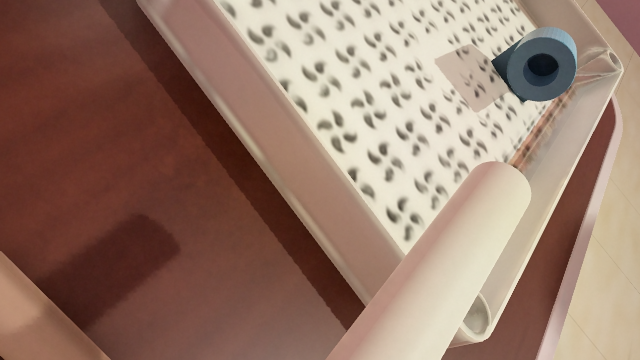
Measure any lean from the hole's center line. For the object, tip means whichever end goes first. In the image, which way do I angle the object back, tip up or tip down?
Tip down
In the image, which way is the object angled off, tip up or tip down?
Tip up
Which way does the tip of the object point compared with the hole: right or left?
Right
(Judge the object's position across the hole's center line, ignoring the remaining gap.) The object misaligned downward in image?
No
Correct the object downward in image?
Yes
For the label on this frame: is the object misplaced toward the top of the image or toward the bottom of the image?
Top
